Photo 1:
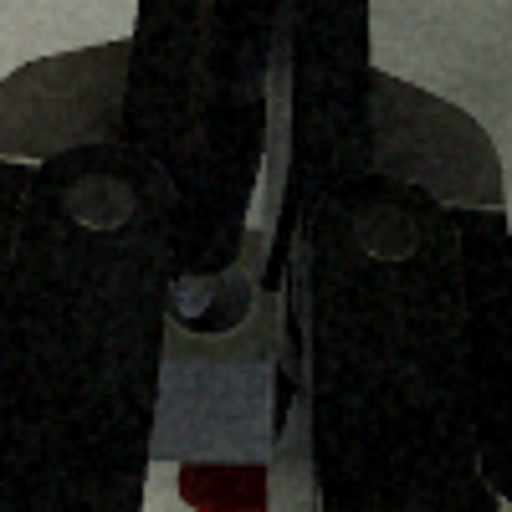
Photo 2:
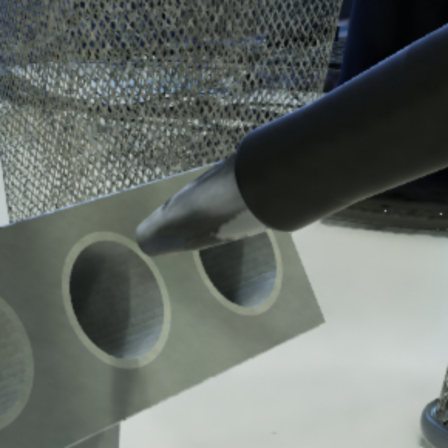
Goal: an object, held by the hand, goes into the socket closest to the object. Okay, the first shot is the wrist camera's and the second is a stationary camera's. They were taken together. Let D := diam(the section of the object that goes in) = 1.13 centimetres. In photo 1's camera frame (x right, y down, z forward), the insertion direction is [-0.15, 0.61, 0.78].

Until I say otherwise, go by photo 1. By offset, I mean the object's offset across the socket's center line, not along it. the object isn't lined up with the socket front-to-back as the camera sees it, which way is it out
forward, toward the camera
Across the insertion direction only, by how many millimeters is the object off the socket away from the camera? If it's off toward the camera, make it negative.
-5 mm
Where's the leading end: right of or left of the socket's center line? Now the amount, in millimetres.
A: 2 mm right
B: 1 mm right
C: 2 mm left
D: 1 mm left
C
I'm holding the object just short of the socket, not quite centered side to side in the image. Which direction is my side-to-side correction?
Rightward.
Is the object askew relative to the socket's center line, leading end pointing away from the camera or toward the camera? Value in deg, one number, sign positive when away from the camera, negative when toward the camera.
1
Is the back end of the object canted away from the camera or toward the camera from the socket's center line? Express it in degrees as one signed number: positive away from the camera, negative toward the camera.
-1
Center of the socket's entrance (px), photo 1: (207, 294)
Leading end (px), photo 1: (190, 305)
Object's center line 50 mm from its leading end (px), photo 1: (222, 112)
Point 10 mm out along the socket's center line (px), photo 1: (213, 263)
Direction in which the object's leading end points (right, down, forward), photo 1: [-0.15, 0.60, 0.78]
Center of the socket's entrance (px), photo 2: (118, 299)
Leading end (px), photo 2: (149, 239)
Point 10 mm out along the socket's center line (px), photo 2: (176, 275)
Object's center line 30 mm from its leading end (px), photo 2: (351, 144)
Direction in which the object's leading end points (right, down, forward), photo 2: [-0.63, 0.26, 0.73]
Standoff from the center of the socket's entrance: 5 mm
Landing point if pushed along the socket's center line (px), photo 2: (120, 253)
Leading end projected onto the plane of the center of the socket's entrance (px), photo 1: (188, 321)
